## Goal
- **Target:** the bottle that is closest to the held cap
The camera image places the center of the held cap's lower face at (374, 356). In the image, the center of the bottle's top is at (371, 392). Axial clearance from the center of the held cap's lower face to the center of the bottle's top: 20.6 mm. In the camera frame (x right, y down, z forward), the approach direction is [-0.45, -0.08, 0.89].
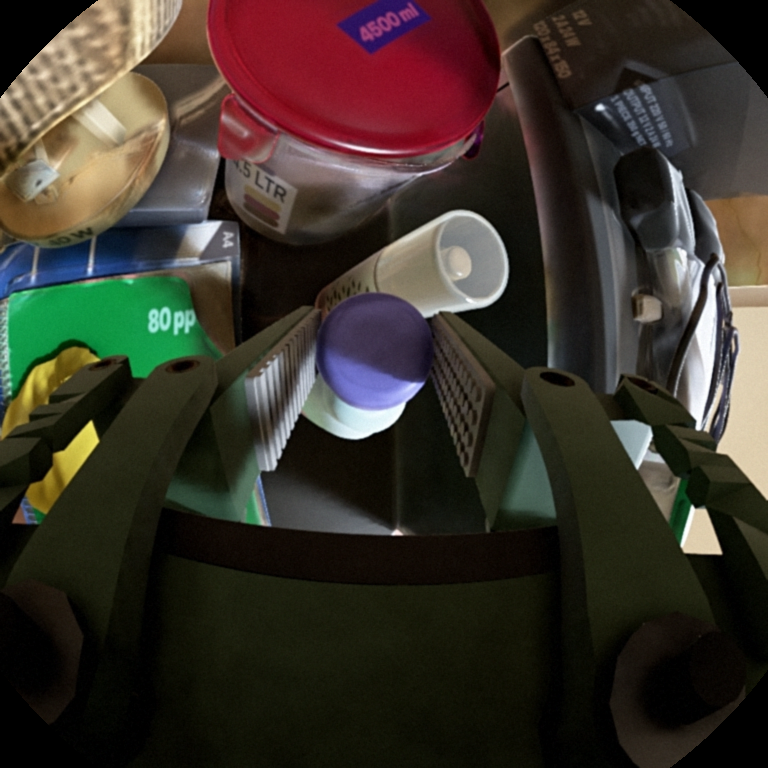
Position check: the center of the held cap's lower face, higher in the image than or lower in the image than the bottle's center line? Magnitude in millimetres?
Higher, 15 mm

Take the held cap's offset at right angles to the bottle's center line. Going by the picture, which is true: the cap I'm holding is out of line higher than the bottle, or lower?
higher

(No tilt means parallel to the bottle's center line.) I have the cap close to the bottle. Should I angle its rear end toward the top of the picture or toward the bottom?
Bottom

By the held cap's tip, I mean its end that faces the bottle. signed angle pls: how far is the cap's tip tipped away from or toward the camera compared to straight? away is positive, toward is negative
+25.9°

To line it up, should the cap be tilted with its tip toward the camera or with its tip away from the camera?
Tilt it 25.9° with its tip toward the camera.

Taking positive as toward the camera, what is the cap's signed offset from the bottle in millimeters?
+10 mm

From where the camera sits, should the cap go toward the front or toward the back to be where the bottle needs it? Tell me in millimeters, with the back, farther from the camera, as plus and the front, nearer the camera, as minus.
+10 mm

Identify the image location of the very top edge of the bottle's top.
(376, 350)

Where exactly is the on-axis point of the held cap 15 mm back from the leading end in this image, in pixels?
(374, 345)

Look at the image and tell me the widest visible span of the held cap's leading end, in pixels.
109 px

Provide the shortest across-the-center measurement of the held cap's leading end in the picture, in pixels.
105 px

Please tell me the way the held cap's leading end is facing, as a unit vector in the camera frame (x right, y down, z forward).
[-0.04, 0.18, 0.98]

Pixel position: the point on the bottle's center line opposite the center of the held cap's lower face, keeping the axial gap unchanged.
(392, 397)

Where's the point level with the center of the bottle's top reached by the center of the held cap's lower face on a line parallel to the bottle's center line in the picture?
(354, 356)
